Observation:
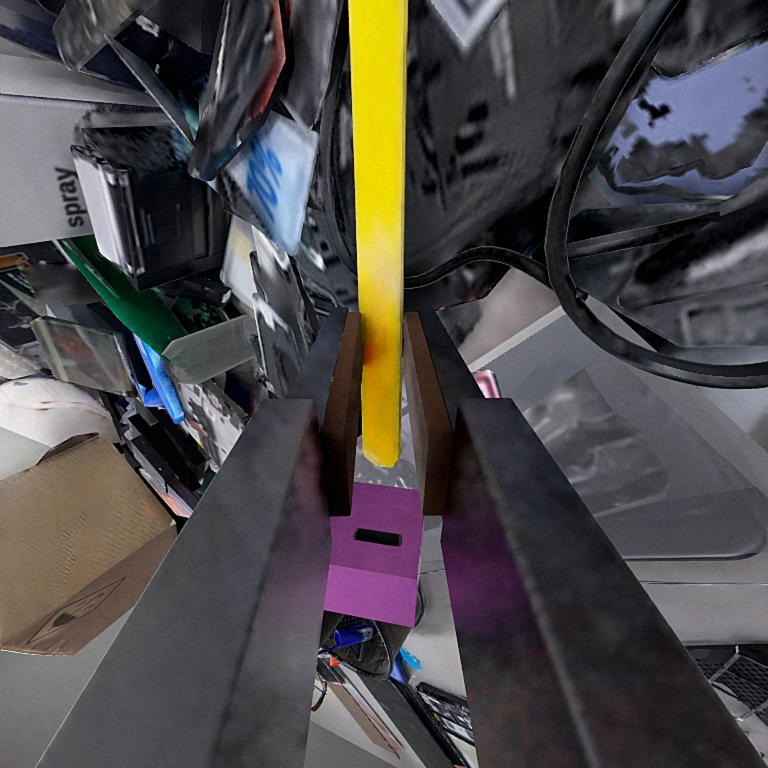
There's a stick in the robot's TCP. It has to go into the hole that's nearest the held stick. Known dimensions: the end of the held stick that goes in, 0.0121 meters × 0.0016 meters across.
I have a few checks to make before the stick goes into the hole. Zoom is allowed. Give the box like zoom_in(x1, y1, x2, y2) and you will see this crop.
zoom_in(230, 280, 540, 590)
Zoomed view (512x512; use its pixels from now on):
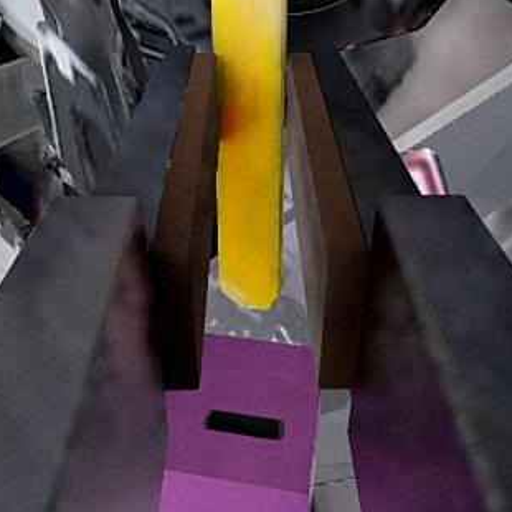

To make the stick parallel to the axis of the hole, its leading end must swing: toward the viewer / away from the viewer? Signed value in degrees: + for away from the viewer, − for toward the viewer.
2

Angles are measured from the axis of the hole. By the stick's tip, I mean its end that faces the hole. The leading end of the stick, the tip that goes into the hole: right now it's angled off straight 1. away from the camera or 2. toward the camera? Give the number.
2

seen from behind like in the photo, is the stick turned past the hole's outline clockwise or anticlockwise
clockwise

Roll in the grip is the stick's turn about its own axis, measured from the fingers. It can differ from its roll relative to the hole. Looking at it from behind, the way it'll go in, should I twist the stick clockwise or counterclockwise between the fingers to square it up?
counterclockwise

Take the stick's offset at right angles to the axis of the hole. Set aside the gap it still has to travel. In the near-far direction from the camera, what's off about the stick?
It's too far from the camera.

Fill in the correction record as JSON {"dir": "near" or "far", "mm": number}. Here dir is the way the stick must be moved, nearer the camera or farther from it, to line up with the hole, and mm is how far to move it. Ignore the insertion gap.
{"dir": "near", "mm": 3.7}

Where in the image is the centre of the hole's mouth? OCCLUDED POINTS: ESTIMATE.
(244, 424)

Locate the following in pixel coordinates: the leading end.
(248, 308)

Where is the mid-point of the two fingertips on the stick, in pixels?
(252, 99)

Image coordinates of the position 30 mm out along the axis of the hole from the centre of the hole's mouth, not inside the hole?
(239, 318)

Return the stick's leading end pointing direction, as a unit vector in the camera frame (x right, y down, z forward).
[0.01, 0.86, 0.51]

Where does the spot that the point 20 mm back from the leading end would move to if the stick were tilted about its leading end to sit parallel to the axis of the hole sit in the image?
(245, 219)

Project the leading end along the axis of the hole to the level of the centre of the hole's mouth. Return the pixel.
(251, 408)
